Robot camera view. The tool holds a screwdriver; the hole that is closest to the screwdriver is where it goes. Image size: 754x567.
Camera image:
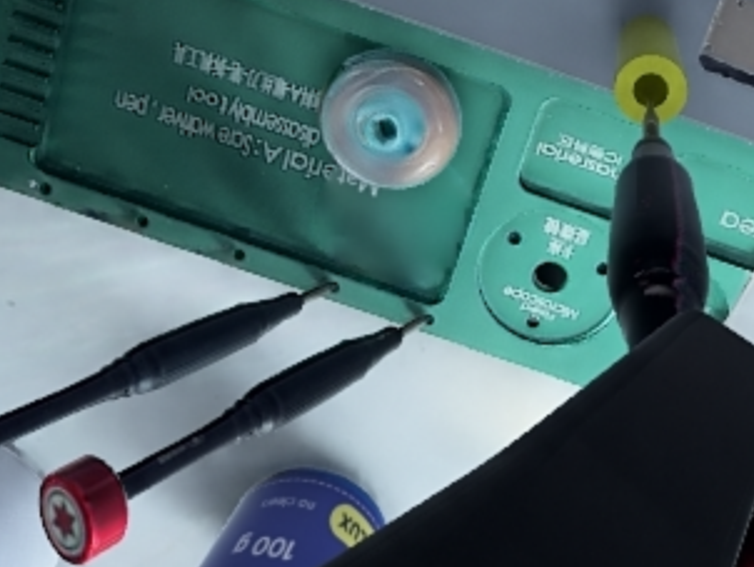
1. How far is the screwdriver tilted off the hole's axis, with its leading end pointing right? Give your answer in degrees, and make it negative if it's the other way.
0.3

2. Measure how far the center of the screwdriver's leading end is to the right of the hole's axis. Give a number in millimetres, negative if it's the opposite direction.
-0.3
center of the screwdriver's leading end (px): (650, 101)
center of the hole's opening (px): (650, 90)
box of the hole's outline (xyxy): [632, 73, 668, 107]
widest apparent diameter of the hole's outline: 36 px
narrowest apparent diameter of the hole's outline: 34 px
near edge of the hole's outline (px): (649, 73)
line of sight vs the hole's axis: 15.2 degrees
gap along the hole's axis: 3.2 mm
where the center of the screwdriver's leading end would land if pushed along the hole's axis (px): (649, 97)
